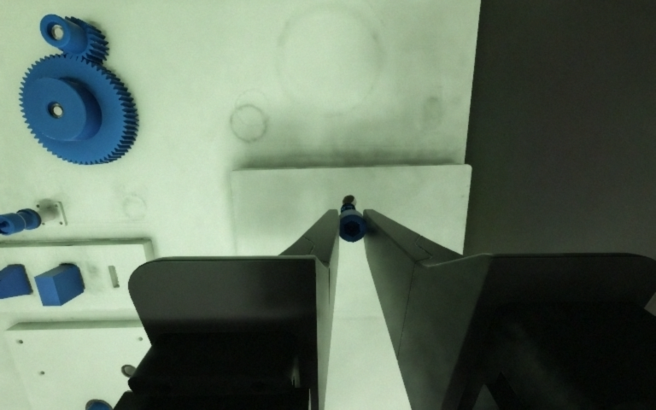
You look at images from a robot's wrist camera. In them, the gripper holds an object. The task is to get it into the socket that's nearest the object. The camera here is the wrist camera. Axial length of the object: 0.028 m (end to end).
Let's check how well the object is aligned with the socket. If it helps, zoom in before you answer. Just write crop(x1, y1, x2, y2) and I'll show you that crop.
crop(290, 160, 390, 260)
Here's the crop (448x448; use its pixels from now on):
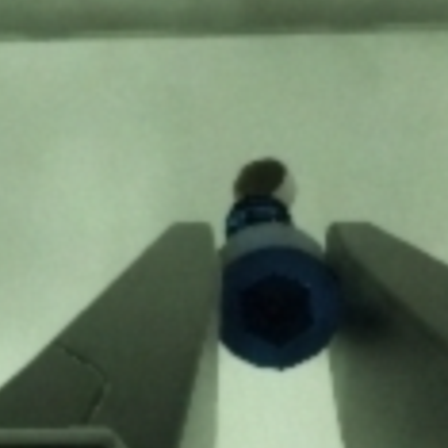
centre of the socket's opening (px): x=265, y=189
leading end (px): x=258, y=224
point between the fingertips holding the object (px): x=253, y=272
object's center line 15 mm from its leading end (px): x=267, y=265
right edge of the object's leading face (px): x=292, y=224
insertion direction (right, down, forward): [0.00, -0.23, 0.97]
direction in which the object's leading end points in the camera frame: [0.02, -0.26, 0.96]
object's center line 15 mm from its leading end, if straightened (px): x=270, y=260
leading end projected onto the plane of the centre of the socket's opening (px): x=242, y=174
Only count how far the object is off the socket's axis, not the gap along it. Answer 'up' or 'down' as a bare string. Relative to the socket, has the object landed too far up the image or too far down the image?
up
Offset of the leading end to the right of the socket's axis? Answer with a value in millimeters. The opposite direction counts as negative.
-3
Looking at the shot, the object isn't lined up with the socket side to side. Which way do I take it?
Right
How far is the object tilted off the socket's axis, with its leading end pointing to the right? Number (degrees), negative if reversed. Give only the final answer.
1
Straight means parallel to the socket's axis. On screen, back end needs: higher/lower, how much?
Higher, 2°
